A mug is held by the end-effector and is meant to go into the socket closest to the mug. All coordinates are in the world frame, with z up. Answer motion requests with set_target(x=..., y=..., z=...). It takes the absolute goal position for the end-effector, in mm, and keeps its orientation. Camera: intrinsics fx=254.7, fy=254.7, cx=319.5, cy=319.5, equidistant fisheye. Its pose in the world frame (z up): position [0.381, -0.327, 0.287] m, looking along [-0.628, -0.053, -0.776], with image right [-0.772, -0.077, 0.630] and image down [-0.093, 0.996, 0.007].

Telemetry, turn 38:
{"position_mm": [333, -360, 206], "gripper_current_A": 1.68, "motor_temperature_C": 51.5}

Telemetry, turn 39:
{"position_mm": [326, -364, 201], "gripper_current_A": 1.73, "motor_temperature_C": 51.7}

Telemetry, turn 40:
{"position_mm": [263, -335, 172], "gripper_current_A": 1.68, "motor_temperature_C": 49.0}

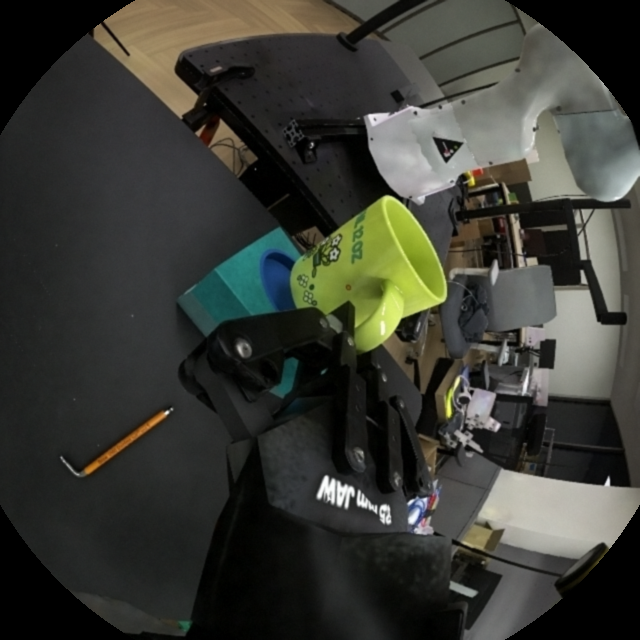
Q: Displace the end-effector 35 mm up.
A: set_target(x=263, y=-335, z=207)
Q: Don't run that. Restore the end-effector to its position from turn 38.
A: set_target(x=333, y=-360, z=206)
